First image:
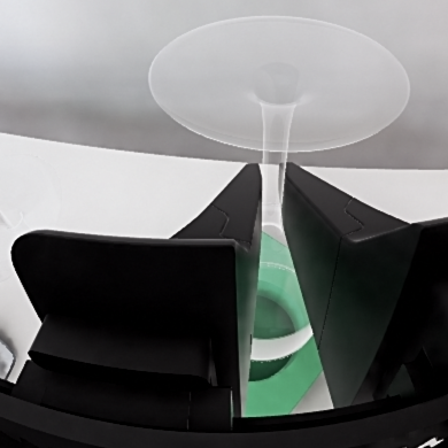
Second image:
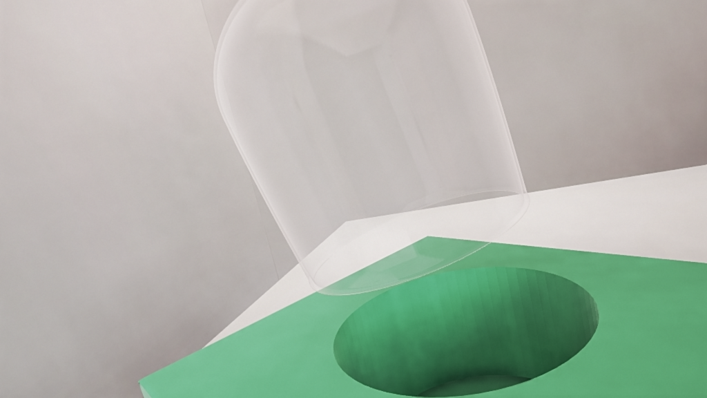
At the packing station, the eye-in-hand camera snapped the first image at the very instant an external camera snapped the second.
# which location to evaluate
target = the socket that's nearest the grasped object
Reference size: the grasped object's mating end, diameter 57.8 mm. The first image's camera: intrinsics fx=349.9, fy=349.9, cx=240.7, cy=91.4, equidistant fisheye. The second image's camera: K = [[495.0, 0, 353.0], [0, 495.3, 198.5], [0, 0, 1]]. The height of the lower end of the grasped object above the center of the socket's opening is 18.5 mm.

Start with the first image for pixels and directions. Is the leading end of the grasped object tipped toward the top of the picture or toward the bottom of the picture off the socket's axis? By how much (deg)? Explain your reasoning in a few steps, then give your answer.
Leading end at [261, 310]
50 mm back along its center line: [267, 261]
If it were straight, that would be at [269, 281]
The difference has a component of 20.6 px toward the top of the picture
At about 2.51 px/mm, that's 20.6 / 2.51 = 8.2 mm
Its top leans asin(8.2 / 50) = 9° that way, so its leading end points toward the bottom of the picture
Answer: Down, 9°
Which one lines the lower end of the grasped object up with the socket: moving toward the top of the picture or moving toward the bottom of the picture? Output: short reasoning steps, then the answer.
Leading end at [261, 310], socket at [248, 329]
Gap along the axis ≈ 18.5 mm
Pushed straight in, it lands at [259, 317]
Its miss has a component of 11.4 px toward the top of the picture
Scale that way ≈ 1.75 px/mm
Offset = 11.4 / 1.75 = 6.5 mm
Answer: Down
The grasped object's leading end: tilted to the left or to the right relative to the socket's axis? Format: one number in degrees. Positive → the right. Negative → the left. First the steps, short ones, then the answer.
Leading end at [261, 310]
50 mm back along its center line: [267, 261]
If it were straight, that would be at [269, 281]
The difference has a component of 1.3 px to the left
At about 2.75 px/mm, that's 1.3 / 2.75 = 0.5 mm
Its top leans asin(0.5 / 50) = 1° that way, so its leading end points to the right
Answer: 1
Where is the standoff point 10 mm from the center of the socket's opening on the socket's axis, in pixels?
[249, 326]
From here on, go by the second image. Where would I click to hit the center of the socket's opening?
[457, 317]
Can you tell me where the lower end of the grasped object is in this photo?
[415, 237]
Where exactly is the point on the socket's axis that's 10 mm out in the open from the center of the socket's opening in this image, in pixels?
[448, 277]
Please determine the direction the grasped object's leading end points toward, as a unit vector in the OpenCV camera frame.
[0.39, 0.91, 0.14]
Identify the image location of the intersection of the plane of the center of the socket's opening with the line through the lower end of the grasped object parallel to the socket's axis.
[431, 309]
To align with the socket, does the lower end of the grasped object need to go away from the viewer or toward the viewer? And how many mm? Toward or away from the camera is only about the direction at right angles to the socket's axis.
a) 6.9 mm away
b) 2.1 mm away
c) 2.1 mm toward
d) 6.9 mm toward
d
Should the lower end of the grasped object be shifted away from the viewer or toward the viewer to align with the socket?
Toward
